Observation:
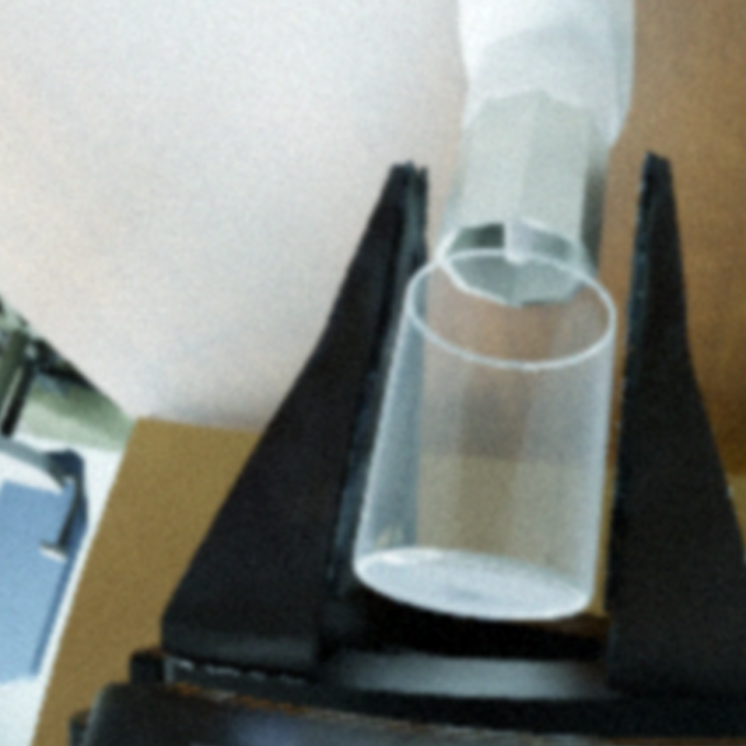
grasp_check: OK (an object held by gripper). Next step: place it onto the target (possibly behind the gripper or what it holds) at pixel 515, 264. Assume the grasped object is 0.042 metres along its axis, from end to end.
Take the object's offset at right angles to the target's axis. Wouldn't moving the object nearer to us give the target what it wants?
No
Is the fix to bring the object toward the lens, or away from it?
Away from the lens, 2.3 mm.
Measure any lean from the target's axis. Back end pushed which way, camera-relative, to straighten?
Away from the camera.
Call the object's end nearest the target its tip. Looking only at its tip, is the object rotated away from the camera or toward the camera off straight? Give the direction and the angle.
Away from the camera, 3°
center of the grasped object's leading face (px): (510, 312)
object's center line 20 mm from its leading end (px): (493, 436)
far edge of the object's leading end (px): (502, 363)
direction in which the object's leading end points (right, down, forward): [0.12, -0.81, 0.57]
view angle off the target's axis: 56°
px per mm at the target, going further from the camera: 3.6
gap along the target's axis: 10.0 mm
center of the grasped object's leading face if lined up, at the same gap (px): (506, 319)
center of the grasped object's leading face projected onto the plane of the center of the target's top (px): (519, 256)
